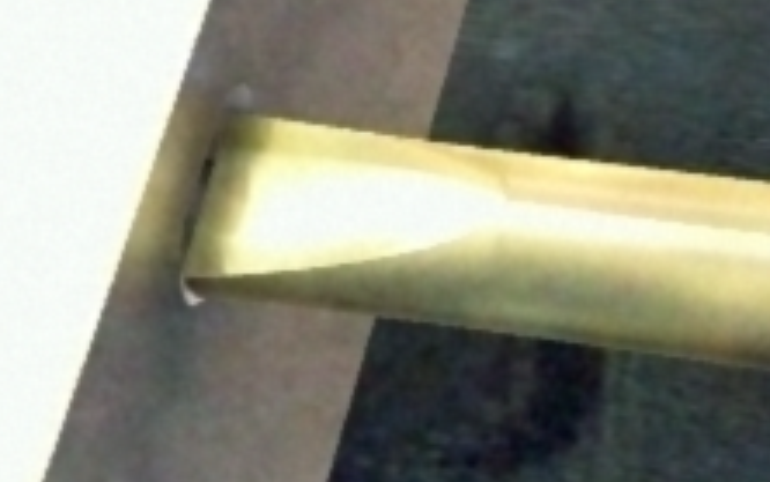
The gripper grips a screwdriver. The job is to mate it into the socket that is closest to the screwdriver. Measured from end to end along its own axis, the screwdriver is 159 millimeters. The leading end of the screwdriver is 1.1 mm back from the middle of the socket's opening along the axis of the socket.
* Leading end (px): [208, 203]
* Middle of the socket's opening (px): [218, 194]
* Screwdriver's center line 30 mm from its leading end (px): [661, 261]
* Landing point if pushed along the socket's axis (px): [193, 200]
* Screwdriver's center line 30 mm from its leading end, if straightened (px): [659, 302]

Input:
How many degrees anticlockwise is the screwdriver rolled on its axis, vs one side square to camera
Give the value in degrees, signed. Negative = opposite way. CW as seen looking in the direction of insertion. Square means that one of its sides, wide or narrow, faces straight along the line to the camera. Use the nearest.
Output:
-23.6

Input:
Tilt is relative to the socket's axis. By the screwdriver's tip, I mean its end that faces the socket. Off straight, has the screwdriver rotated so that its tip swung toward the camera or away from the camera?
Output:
Away from the camera

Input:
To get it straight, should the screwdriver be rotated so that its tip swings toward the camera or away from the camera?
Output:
Toward the camera

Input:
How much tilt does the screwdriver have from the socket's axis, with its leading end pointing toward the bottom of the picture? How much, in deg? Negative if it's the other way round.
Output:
4.8

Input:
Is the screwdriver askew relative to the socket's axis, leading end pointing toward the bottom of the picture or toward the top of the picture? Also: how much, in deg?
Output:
Down, 4.8°

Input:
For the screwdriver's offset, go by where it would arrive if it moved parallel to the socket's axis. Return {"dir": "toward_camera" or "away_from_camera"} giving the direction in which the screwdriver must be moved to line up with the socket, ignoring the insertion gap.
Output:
{"dir": "away_from_camera"}

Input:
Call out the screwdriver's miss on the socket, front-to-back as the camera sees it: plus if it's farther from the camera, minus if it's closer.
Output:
-6.1 mm
